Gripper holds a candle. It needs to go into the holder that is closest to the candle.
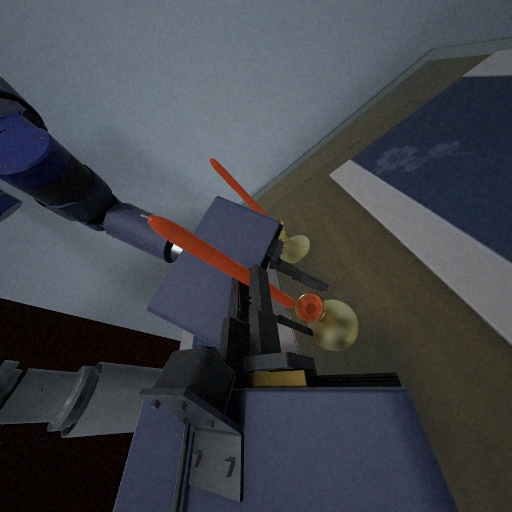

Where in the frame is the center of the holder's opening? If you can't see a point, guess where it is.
(308, 307)
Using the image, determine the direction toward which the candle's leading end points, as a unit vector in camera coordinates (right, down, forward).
[0.56, 0.44, 0.70]
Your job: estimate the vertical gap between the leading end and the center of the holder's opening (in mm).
14.0 mm
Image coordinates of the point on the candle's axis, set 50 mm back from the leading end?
(268, 290)
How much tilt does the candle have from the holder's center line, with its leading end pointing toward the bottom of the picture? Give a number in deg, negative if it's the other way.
-1
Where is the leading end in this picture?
(291, 303)
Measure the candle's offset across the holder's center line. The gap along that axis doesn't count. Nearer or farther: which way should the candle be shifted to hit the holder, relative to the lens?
Nearer
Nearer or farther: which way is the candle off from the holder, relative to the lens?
Farther
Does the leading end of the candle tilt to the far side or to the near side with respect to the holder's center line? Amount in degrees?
far side, 8°
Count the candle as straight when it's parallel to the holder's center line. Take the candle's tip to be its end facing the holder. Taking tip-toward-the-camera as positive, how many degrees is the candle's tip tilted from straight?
-8 degrees
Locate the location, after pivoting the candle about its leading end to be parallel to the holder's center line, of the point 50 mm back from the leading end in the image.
(264, 286)
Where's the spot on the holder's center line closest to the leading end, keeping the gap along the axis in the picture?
(303, 302)
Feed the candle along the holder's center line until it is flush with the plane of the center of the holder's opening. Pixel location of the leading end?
(297, 307)
